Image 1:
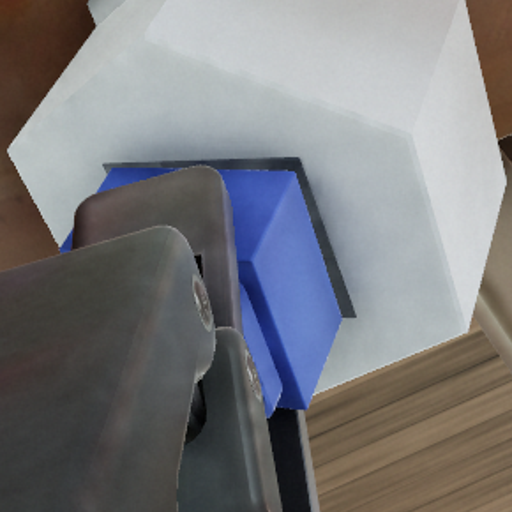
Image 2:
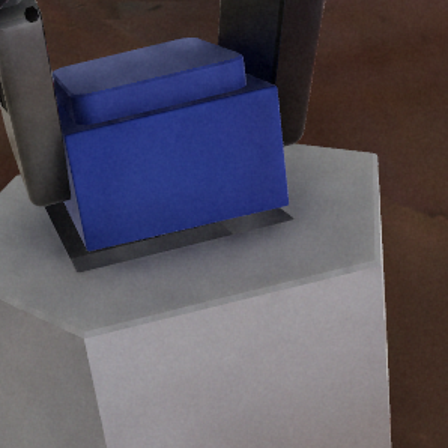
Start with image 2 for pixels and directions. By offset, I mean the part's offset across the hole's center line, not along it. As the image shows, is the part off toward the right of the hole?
Yes
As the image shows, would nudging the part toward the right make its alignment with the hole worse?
Yes
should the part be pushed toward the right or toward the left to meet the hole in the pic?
toward the left
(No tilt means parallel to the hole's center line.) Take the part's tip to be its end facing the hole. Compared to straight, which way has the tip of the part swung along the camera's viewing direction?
Toward the camera
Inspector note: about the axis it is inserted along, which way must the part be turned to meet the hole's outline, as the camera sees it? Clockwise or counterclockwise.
counterclockwise
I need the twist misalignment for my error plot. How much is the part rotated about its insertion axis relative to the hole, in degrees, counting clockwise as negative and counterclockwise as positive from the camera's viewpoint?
-2°
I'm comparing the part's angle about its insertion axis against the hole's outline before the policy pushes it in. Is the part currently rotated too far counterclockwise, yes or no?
No.
